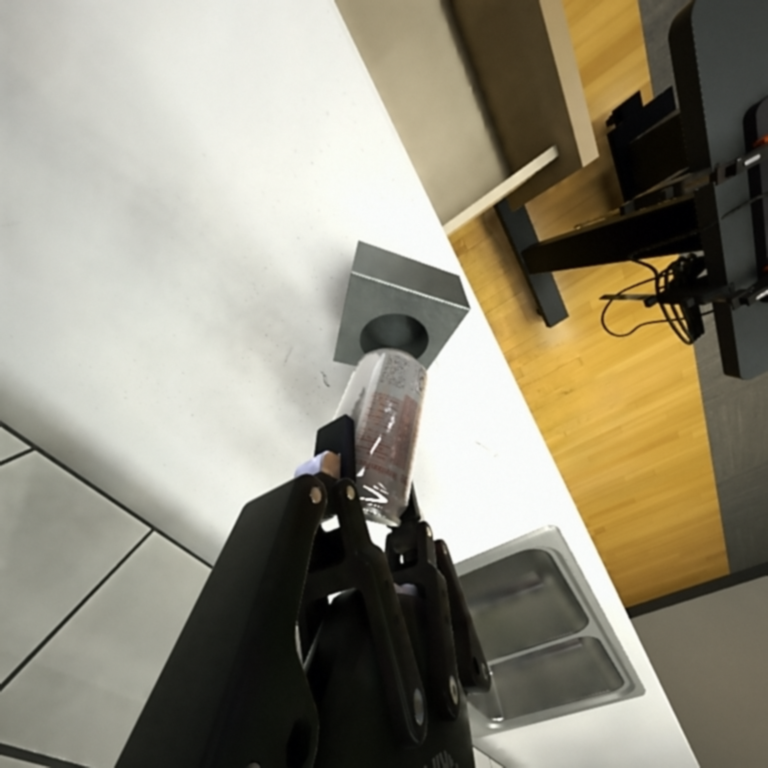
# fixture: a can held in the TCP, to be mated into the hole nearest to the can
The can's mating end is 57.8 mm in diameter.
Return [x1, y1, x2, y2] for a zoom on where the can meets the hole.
[260, 240, 510, 490]
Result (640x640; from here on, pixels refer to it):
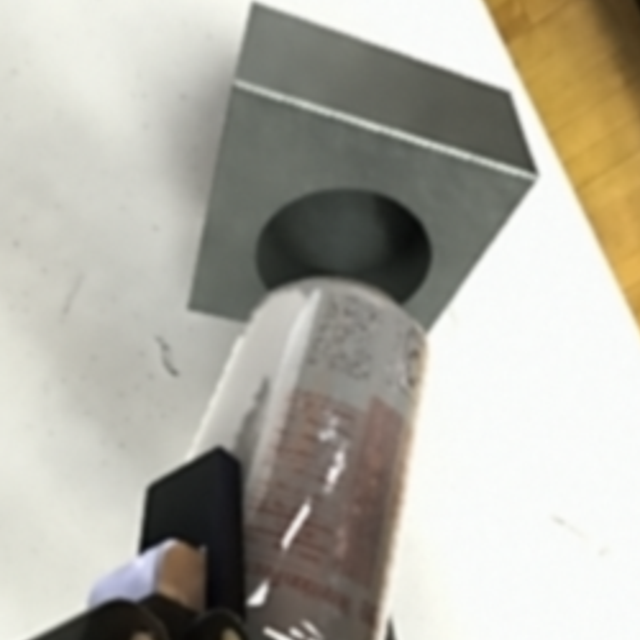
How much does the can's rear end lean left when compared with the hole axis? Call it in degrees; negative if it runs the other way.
+12.8
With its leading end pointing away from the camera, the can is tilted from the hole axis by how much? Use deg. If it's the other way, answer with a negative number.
-1.4
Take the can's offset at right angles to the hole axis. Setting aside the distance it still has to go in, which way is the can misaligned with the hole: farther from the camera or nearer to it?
Farther
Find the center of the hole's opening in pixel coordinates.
(342, 263)
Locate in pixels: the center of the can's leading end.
(343, 329)
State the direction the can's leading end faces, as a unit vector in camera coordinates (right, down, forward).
[0.25, -0.79, 0.57]
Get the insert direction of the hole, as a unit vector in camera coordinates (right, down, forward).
[0.03, -0.79, 0.61]
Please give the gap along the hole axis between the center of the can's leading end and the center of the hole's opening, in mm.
25.4 mm
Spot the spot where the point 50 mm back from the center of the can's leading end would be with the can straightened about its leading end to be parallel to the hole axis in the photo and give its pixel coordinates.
(343, 472)
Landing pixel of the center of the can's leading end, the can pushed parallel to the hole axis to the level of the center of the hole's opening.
(343, 273)
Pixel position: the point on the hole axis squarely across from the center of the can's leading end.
(342, 319)
